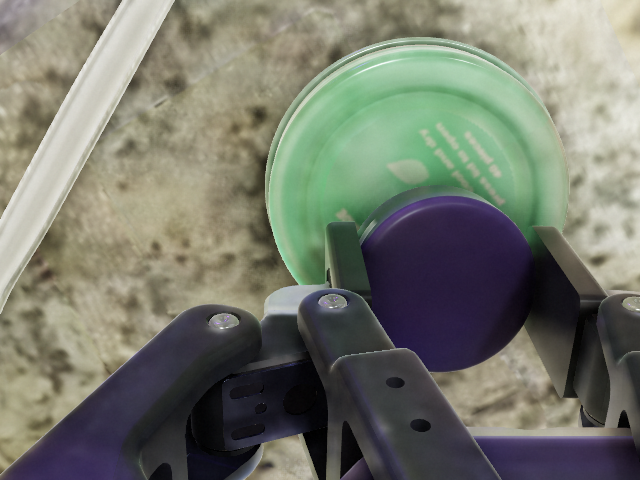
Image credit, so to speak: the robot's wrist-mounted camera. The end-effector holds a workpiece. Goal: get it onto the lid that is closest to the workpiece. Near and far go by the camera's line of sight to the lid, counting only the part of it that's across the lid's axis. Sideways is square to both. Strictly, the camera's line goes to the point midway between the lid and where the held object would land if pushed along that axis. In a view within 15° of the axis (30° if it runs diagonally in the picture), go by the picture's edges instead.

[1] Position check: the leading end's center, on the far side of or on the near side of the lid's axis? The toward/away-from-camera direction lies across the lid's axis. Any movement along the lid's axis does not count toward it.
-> Far side
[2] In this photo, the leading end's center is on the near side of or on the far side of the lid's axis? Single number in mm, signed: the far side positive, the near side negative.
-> 14.7
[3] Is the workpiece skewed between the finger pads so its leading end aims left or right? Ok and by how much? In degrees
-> 2.4° left
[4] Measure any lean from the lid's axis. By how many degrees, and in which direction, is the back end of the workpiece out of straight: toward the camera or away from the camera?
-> 3.5°, toward the camera
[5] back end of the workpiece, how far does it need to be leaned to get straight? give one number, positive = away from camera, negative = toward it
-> +3.5°
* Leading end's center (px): x=432, y=269
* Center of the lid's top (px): x=419, y=205
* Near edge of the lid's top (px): x=368, y=62
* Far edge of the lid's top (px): x=464, y=331
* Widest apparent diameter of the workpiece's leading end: 173 px
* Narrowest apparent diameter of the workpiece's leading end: 161 px
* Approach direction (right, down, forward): [0.01, -0.35, 0.94]
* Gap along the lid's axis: 3.3 mm
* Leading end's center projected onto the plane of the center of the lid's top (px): x=430, y=263
